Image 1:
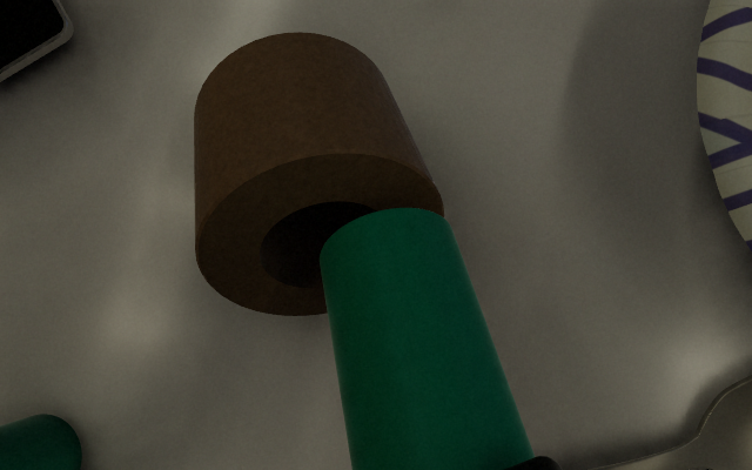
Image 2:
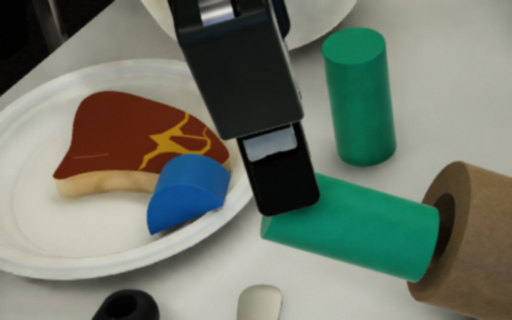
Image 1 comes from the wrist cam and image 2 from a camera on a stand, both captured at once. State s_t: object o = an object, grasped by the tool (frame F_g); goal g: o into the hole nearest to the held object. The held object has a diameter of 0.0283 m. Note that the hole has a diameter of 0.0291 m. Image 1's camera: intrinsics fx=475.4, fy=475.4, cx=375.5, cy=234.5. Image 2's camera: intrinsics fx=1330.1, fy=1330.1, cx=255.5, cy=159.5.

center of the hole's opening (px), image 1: (327, 248)
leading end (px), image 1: (386, 249)
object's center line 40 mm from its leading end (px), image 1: (439, 453)
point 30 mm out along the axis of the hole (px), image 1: (357, 375)
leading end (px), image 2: (425, 245)
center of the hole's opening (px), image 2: (437, 230)
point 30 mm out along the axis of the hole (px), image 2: (363, 207)
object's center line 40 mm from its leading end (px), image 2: (320, 214)
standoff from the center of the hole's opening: 6.8 mm
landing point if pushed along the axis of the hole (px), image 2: (442, 250)
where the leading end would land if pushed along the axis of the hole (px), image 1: (378, 225)
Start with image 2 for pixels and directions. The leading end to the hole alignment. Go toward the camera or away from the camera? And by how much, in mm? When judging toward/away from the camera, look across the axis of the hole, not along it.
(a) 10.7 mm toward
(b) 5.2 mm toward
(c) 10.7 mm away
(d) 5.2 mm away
c
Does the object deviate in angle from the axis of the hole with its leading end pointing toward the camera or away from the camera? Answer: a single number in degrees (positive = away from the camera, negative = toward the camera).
-5
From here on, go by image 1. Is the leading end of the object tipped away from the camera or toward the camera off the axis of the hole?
toward
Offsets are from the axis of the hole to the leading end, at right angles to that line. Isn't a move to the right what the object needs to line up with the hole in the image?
No
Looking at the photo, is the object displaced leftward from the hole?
No
